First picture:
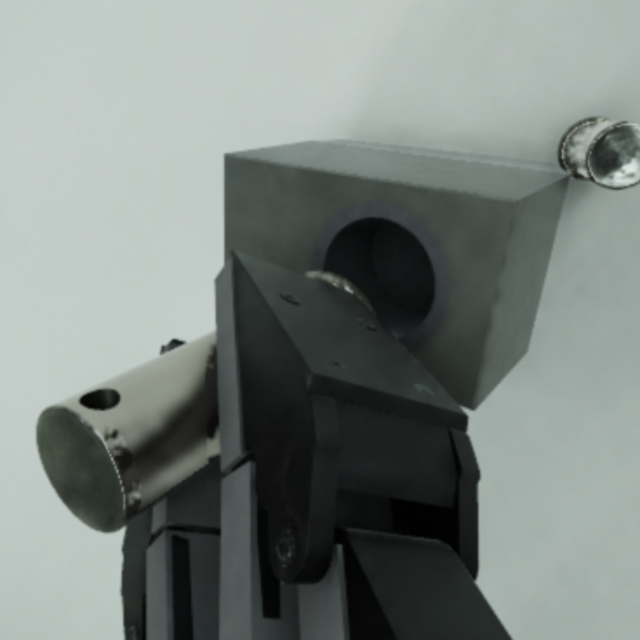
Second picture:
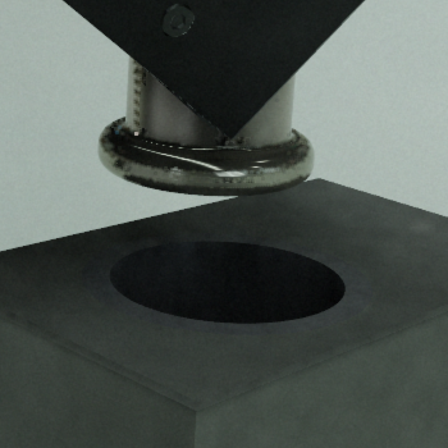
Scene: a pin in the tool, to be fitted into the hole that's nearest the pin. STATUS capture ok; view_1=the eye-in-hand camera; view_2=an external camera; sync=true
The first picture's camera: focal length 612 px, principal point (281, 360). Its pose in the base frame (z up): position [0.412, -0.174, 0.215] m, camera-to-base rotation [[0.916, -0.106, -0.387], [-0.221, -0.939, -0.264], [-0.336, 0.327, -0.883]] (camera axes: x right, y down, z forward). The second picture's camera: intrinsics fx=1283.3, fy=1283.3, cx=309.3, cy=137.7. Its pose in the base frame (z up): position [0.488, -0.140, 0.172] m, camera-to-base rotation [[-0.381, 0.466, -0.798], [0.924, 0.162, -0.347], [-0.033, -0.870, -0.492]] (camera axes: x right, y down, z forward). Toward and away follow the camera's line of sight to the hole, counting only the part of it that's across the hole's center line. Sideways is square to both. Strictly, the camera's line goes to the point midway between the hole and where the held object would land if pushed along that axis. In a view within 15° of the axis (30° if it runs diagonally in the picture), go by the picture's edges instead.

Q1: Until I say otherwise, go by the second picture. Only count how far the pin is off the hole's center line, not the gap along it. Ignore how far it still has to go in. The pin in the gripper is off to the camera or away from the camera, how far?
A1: Away from the camera, 10 mm.
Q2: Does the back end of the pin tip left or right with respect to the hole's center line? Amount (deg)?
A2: 0°
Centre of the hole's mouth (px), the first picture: (376, 280)
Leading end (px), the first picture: (329, 328)
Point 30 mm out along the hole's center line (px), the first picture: (295, 322)
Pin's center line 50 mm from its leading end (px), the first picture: (156, 427)
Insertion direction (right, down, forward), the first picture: [0.59, -0.34, 0.73]
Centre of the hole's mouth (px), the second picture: (228, 278)
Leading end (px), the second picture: (205, 169)
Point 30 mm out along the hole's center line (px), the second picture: (246, 19)
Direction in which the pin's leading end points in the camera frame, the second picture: [-0.08, 0.97, 0.23]
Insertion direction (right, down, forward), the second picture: [-0.08, 0.97, 0.23]
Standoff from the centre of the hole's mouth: 10 mm
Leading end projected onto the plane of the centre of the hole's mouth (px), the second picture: (200, 249)
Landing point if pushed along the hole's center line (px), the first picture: (353, 314)
